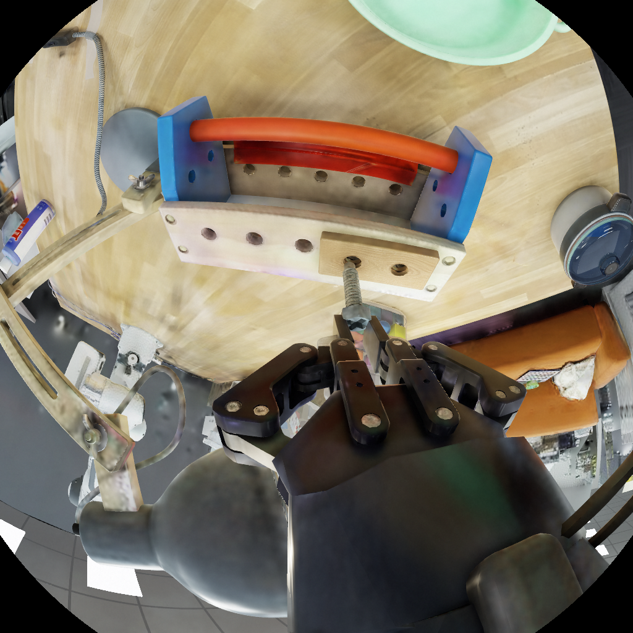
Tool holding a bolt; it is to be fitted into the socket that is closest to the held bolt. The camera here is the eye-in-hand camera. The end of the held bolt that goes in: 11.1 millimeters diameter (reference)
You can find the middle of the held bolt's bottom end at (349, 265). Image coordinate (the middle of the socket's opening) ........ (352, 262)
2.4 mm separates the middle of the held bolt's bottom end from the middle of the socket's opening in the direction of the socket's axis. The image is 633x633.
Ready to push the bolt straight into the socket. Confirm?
Not yet. Tilt the bolt's rear end 9.6 deg left, pivoting on its leading end. Move the bolt 2.2 mm right. Then guide it straight in.
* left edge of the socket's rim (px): (343, 261)
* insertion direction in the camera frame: [0.15, -0.85, 0.50]
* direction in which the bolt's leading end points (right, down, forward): [-0.02, -0.85, 0.52]
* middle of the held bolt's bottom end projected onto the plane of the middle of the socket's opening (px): (349, 262)
